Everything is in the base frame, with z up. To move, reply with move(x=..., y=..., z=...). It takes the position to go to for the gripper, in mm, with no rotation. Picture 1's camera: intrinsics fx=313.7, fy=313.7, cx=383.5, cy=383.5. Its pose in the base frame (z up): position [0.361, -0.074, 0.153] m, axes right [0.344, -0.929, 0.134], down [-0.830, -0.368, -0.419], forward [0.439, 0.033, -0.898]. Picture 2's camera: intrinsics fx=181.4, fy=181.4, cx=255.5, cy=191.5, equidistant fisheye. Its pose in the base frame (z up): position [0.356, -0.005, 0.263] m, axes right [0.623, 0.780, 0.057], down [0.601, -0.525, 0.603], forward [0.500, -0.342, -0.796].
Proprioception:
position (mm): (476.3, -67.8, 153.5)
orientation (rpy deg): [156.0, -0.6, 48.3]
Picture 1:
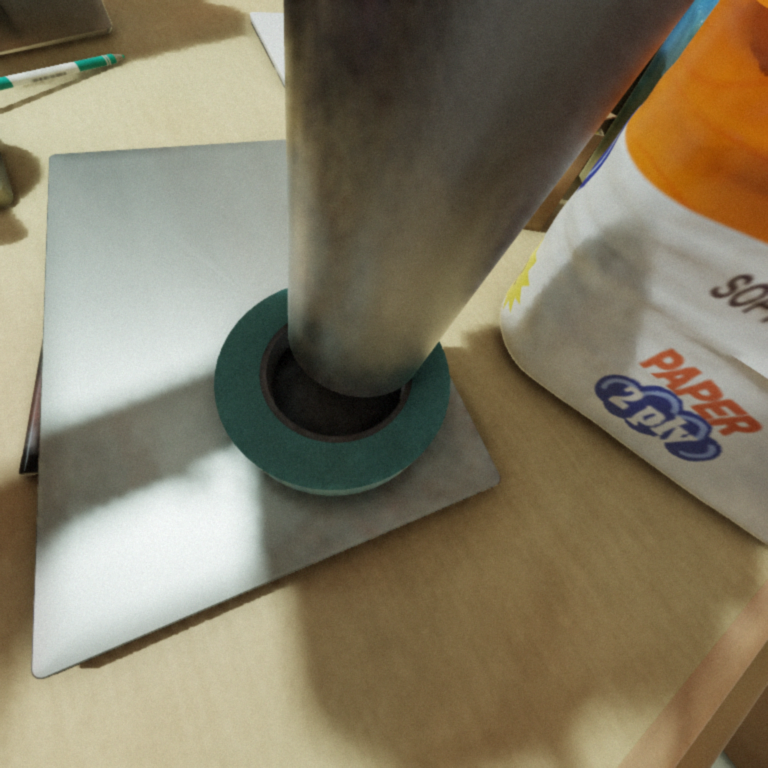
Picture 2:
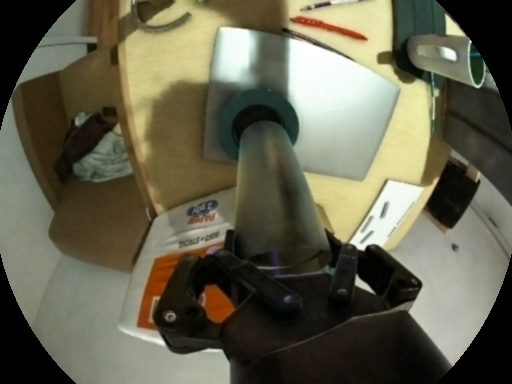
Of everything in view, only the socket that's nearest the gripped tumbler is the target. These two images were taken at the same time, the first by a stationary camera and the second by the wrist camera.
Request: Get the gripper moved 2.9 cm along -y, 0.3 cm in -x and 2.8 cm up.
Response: move(x=473.3, y=-96.8, z=181.5)
